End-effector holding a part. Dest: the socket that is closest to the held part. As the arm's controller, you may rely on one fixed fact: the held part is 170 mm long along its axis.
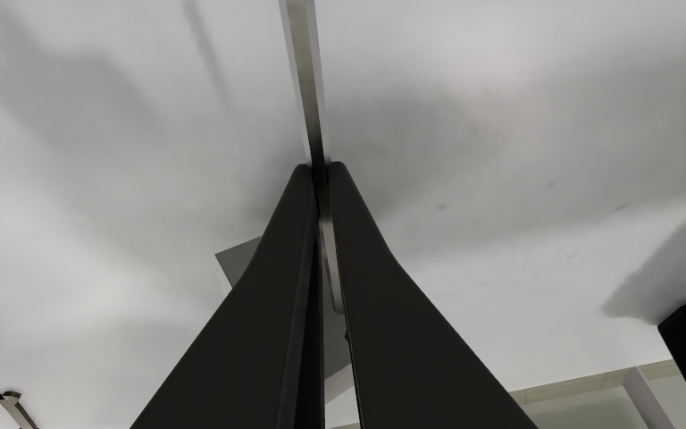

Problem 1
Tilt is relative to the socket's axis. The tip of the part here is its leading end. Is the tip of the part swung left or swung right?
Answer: It's swung right.
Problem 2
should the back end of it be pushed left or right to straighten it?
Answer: right
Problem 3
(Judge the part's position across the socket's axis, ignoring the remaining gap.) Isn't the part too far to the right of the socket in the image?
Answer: No
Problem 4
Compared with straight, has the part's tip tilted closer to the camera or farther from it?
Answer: Farther from the camera.
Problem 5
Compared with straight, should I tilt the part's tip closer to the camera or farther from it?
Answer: Closer to the camera.
